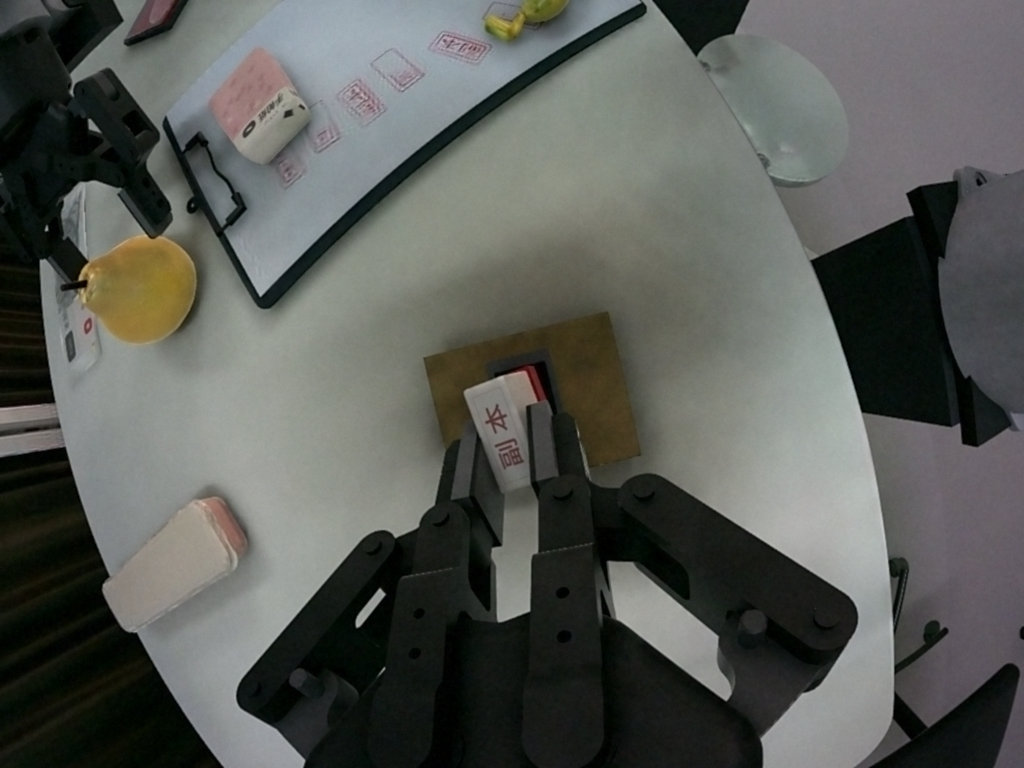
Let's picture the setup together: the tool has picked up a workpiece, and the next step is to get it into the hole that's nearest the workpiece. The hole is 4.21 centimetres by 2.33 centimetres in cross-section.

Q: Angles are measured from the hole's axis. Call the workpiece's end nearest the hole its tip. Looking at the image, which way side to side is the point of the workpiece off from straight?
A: Right
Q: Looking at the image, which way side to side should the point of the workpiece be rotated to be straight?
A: Left
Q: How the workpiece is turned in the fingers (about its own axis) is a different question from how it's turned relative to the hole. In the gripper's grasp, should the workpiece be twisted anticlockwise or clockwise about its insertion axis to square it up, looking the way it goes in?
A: Clockwise
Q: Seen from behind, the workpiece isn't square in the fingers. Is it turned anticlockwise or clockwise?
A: anticlockwise
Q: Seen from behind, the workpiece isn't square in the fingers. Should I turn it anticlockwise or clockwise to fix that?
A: clockwise
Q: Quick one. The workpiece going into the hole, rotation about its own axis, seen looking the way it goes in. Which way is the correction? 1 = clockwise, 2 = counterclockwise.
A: 1
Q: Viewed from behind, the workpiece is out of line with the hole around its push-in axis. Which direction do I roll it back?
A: Clockwise
